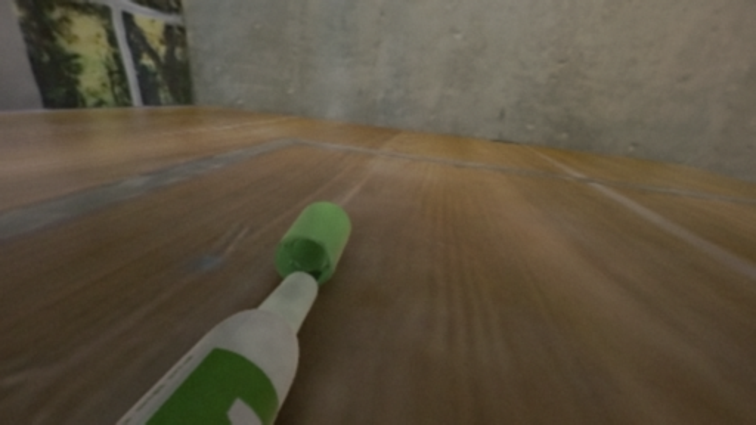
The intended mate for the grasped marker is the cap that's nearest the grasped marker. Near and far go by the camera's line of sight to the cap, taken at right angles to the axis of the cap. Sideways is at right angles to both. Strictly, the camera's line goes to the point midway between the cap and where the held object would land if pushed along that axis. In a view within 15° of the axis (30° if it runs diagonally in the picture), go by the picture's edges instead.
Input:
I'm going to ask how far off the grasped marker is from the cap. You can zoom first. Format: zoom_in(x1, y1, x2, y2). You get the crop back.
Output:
zoom_in(220, 210, 410, 400)
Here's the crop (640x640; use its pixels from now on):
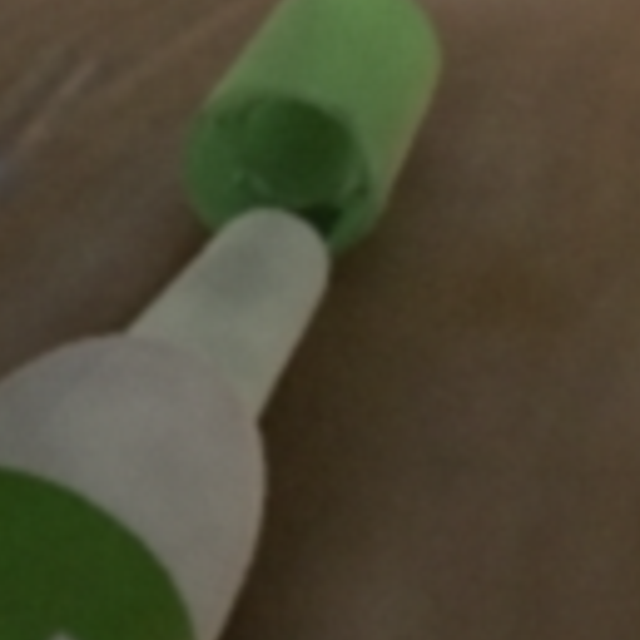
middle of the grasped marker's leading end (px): (321, 210)
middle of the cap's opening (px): (281, 177)
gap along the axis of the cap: 0.9 mm
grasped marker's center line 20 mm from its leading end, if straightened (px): (234, 389)
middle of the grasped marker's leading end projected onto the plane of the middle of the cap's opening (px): (324, 204)
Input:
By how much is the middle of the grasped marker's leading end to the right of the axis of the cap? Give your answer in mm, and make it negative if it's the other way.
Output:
3.8
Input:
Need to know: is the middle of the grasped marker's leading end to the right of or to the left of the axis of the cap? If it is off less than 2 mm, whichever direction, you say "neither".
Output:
right
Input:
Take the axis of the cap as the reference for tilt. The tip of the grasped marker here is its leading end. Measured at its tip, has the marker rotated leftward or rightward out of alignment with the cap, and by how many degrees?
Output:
Rightward, 5°
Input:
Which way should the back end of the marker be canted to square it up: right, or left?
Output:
It should be canted right.
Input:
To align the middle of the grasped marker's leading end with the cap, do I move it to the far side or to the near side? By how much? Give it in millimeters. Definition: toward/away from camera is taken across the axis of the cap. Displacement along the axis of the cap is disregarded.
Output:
0.4 mm to the near side
